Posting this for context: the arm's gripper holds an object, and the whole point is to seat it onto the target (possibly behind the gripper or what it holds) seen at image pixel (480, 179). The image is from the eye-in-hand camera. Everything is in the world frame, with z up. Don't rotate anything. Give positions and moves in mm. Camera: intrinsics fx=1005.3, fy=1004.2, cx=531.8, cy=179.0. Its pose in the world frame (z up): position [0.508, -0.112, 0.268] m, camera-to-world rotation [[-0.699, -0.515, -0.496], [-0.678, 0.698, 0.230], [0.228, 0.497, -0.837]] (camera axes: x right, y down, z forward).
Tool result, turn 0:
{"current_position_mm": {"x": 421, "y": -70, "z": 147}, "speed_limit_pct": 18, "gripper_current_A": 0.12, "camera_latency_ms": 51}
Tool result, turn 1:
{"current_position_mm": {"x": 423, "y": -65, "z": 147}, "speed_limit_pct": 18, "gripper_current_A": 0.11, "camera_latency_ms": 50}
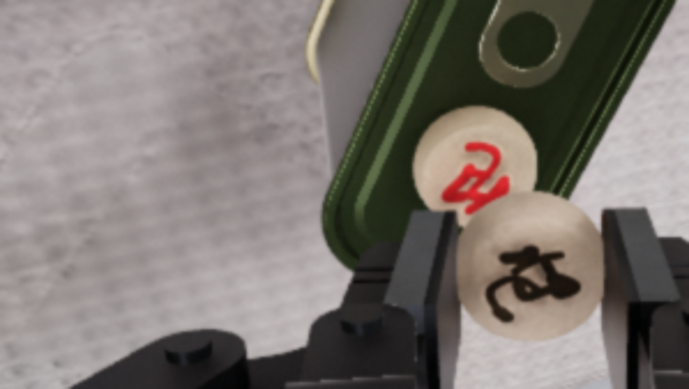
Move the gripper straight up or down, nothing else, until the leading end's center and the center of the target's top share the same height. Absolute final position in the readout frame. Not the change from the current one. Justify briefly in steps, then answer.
Now at {"x": 423, "y": -65, "z": 147}
Move by {"x": 0, "y": 0, "z": -35}
x: 423 + 0 = 423
y: -65 + 0 = -65
z: 147 - 35 = 112
So: {"x": 423, "y": -65, "z": 112}
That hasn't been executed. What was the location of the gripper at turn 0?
{"x": 421, "y": -70, "z": 147}
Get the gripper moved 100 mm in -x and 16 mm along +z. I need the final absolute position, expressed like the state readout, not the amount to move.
{"x": 323, "y": -65, "z": 163}
